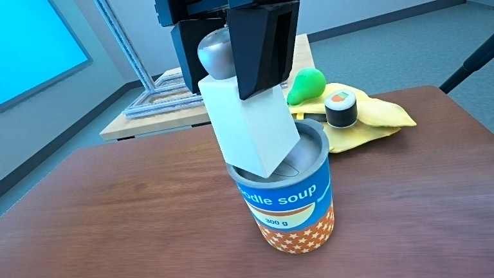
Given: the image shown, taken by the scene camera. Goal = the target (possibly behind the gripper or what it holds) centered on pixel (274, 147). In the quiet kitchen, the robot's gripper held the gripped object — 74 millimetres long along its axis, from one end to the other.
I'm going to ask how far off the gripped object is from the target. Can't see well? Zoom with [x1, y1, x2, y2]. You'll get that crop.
[150, 20, 390, 260]
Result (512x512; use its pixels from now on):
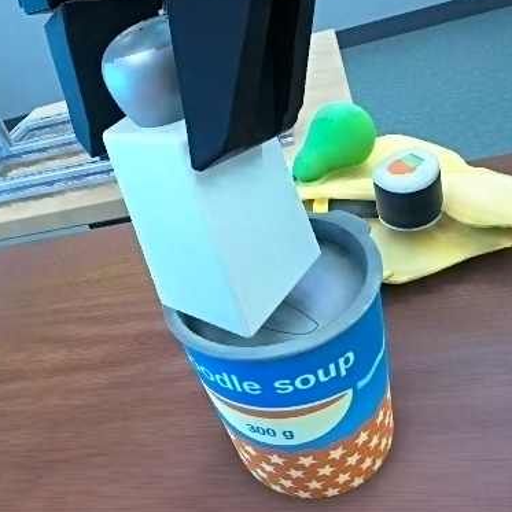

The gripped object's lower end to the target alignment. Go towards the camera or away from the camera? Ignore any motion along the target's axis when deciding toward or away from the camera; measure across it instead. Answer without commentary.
Away

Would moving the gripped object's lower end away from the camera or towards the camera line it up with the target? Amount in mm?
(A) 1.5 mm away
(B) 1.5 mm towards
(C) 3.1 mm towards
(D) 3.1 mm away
D

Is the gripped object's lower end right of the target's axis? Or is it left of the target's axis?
Left

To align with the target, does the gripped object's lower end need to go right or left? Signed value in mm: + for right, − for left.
7.8
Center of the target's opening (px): (266, 272)
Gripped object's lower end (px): (240, 280)
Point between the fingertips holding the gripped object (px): (186, 159)
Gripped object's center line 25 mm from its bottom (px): (215, 211)
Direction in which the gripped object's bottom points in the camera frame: [0.31, 0.77, 0.56]
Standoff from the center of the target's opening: 2.3 mm
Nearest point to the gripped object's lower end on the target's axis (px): (264, 266)
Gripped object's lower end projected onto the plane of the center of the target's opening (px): (242, 286)
